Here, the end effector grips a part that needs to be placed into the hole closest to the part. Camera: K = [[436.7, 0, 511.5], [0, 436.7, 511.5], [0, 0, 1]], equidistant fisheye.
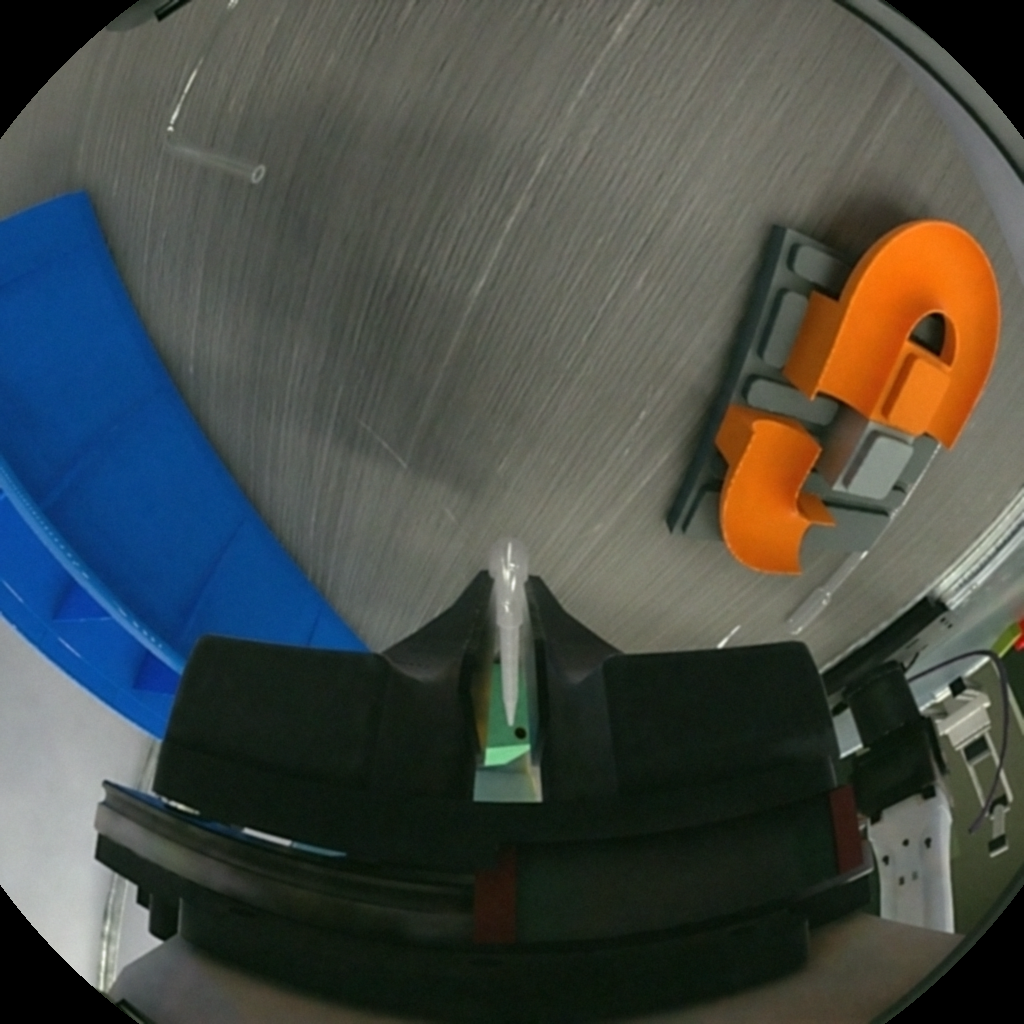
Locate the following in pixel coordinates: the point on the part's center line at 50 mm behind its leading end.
(510, 690)

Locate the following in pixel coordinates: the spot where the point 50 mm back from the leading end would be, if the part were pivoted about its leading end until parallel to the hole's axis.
(551, 691)

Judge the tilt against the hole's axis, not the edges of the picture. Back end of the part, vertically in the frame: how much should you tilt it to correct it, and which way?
15°, down

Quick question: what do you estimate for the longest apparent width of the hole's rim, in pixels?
12 px

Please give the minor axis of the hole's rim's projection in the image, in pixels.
11 px

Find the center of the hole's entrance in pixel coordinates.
(520, 733)

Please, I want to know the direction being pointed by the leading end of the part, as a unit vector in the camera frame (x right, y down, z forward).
[0.00, 0.73, 0.68]

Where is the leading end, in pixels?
(510, 723)

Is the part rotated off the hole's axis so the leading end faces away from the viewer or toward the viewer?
Away

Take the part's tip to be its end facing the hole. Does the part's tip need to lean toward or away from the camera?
It needs to lean toward the camera.

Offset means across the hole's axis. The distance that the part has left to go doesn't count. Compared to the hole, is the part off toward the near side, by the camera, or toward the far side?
Toward the near side, 2.8 mm.

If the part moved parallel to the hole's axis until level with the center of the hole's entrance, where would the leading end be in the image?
(509, 724)

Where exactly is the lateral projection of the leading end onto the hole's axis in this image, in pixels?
(522, 732)
